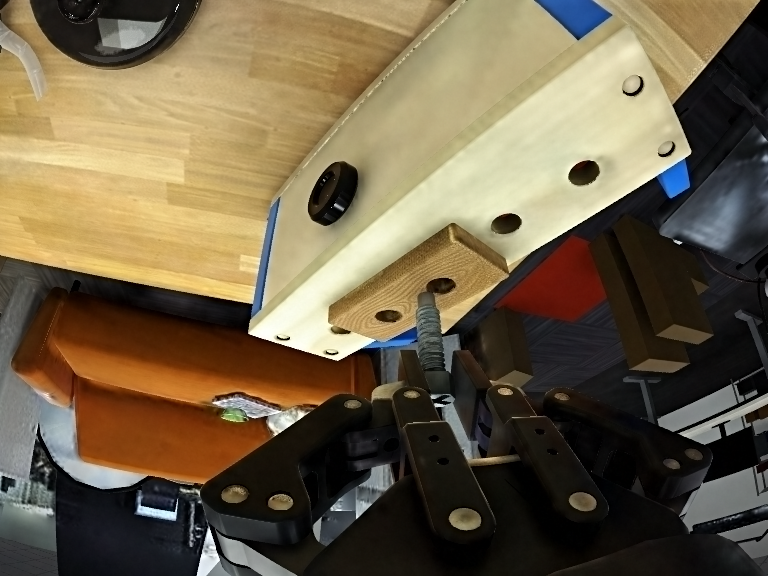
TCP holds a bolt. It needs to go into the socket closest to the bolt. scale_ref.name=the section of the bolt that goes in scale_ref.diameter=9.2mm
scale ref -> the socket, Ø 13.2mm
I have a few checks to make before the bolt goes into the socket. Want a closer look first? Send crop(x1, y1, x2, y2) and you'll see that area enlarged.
crop(360, 280, 470, 390)
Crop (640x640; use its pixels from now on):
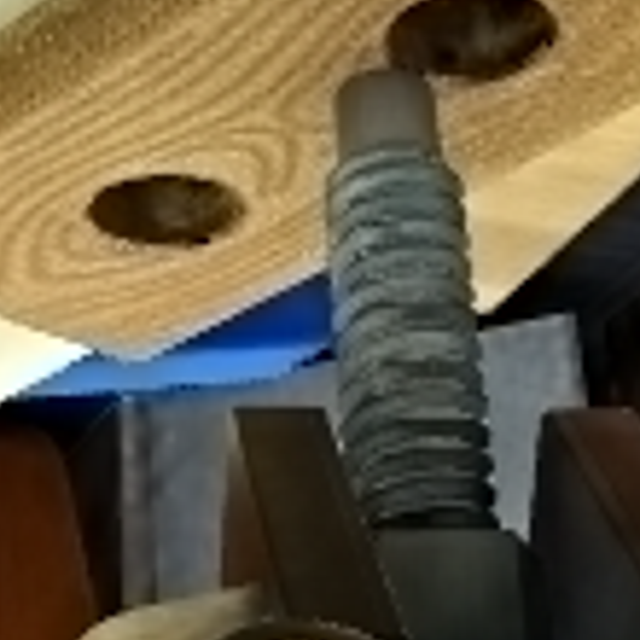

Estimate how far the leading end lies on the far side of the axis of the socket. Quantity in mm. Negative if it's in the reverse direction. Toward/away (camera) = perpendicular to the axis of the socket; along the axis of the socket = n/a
6

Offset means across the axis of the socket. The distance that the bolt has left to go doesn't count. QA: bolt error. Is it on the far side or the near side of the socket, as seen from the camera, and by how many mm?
Far side, 6 mm

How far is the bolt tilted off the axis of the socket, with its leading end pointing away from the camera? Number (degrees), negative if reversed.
3
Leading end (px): (383, 93)
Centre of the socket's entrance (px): (470, 37)
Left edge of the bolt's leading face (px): (332, 99)
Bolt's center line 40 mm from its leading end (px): (424, 547)
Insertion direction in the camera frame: [-0.03, -0.84, 0.54]
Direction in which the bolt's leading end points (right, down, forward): [-0.02, -0.81, 0.58]

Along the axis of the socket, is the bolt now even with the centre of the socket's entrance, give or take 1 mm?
Yes
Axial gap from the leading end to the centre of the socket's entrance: 0 mm
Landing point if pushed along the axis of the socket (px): (383, 89)
